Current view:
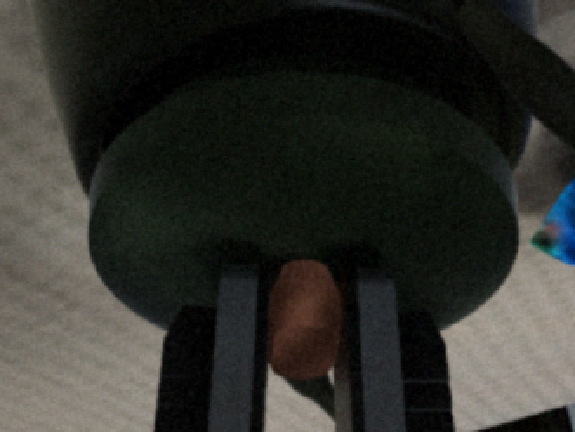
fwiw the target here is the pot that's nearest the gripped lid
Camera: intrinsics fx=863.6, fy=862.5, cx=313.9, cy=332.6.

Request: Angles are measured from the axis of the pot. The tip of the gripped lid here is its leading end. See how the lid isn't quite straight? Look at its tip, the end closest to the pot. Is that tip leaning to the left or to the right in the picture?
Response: Right

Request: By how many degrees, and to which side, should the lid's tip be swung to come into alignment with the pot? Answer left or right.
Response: 6 degrees, left

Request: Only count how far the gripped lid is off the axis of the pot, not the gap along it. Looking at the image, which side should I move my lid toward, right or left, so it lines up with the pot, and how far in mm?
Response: Right, 0.8 mm

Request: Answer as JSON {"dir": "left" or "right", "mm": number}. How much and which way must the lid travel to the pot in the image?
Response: {"dir": "right", "mm": 0.8}

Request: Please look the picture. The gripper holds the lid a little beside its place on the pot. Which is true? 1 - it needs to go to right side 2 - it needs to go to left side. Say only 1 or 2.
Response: 1

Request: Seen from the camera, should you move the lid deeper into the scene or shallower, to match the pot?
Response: Deeper

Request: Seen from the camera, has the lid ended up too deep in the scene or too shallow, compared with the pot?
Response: Too shallow

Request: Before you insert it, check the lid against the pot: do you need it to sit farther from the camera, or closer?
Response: Farther
